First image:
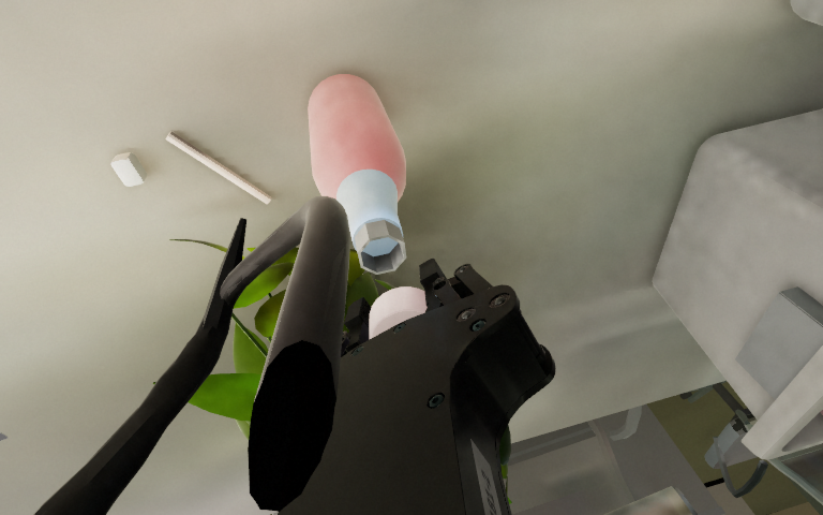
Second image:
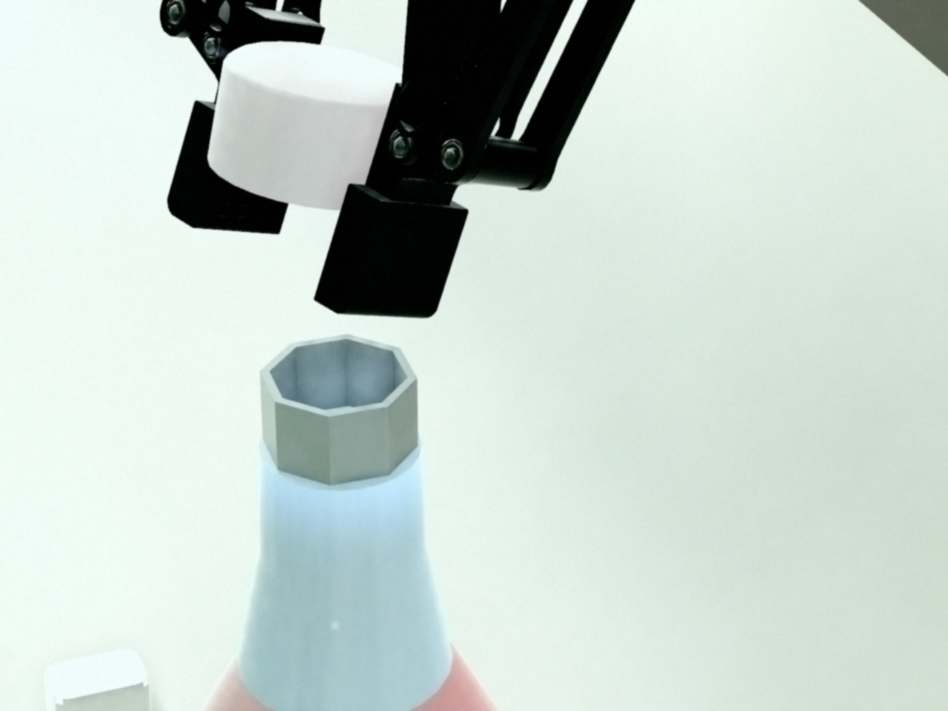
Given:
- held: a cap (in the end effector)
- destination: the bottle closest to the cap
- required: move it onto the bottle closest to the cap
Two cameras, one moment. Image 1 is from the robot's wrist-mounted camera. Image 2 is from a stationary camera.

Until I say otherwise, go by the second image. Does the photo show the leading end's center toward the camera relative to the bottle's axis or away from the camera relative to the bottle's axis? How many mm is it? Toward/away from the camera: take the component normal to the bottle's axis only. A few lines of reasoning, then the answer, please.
The second image: leading end at (307,174), bottle at (338,374)
The first image: leading end at (404,316), bottle at (382,255)
Let g be the gap along the axis, d the offset away from the second image's camera, and s the offset to the right in the second image
s ≈ -3.8 mm
In the second image it looks 29.9 mm out along the axis: 0.85 g + 0.52 d = 29.9
In the first image it looks 2.4 mm across the axis (right is positive): -0.95 d + 0.3 s = 2.4
Solving: g = 37.5 mm, d = -3.7 mm
Answer: 3.7 mm toward
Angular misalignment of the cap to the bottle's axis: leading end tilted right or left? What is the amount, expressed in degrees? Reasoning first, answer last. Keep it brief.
Leading end at (307,174)
10 mm back along its center line: (318,110)
If it were straight, that would be at (305,113)
The difference has a component of 13.2 px right
At about 6.81 px/mm, that's 13.2 / 6.81 = 1.9 mm
Its back end leans asin(1.9 / 10) = 11° that way, so its leading end points left
Answer: 11° left
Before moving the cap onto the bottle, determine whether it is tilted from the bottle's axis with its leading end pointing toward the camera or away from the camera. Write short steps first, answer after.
Leading end at (307,174)
10 mm back along its center line: (318,110)
If it were straight, that would be at (305,113)
The difference has a component of 4.6 px away from the camera
At about 3.01 px/mm, that's 4.6 / 3.01 = 1.5 mm
Its back end leans asin(1.5 / 10) = 9° that way, so its leading end points toward the camera
Answer: Toward
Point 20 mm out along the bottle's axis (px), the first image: (389,283)
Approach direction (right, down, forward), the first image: [-0.22, -0.62, 0.75]
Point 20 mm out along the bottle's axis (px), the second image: (335,262)
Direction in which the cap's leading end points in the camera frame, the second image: [-0.18, 0.91, 0.36]
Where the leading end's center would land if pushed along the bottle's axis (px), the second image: (314,387)
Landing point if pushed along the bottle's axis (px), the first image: (389,261)
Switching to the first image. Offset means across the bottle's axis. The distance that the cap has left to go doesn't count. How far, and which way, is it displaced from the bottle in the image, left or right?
2.4 mm right
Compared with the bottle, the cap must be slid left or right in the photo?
Left
